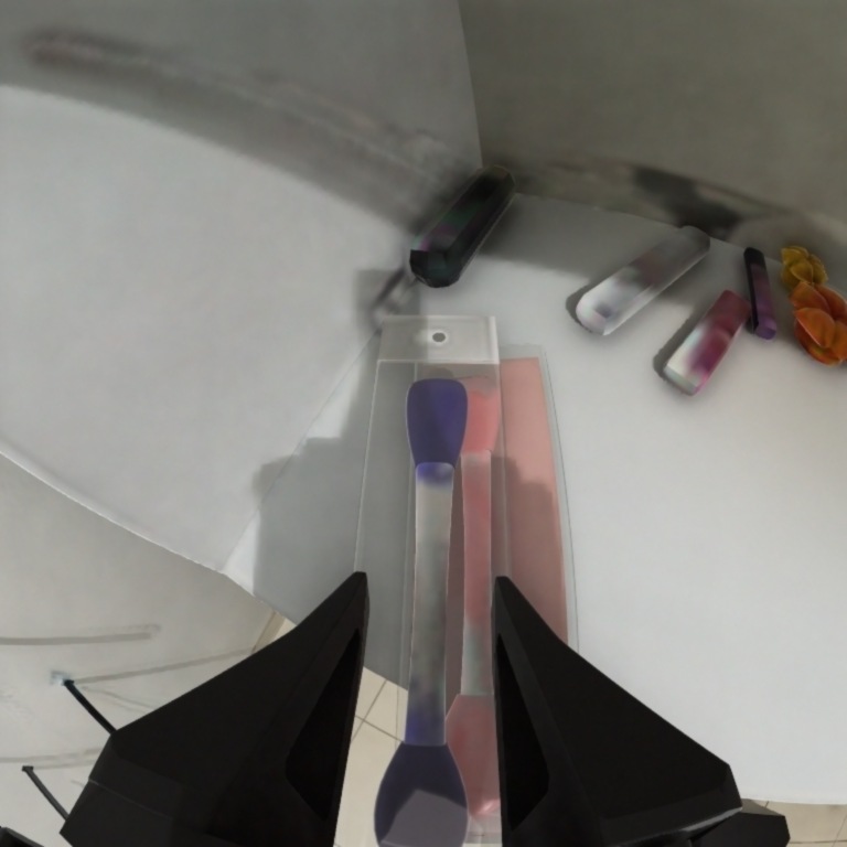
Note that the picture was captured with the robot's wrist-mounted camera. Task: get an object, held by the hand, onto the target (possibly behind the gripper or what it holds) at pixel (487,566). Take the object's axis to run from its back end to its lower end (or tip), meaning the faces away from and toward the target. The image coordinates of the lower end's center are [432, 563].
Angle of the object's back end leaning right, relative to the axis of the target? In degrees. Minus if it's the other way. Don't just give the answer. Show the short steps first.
Lower end at [432, 563]
10 mm back along its center line: [431, 554]
If it were straight, that would be at [426, 554]
The difference has a component of 5.4 px right
At about 3.79 px/mm, that's 5.4 / 3.79 = 1.4 mm
Its back end leans asin(1.4 / 10) = 8° that way, so its lower end points left
=> +8

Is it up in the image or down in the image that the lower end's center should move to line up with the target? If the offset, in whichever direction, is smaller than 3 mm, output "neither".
neither

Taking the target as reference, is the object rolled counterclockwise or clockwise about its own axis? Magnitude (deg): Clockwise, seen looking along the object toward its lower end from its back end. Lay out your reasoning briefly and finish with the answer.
Across its lower end, its midline runs from [355, 559] to [509, 563]
Matched to the target, that would run from [355, 559] to [509, 563]
So it's rolled about 0°
=> 0°
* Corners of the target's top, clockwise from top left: [424, 378], [536, 370], [560, 798], [407, 797]
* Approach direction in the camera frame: [0.18, 0.52, 0.84]
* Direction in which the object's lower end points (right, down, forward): [0.04, 0.52, 0.85]

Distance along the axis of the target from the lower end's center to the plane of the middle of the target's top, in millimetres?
Unclear from nearly end-on: roughly 2 to 16 mm. A look from the side would settle it.
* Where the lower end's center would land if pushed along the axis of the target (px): [438, 571]
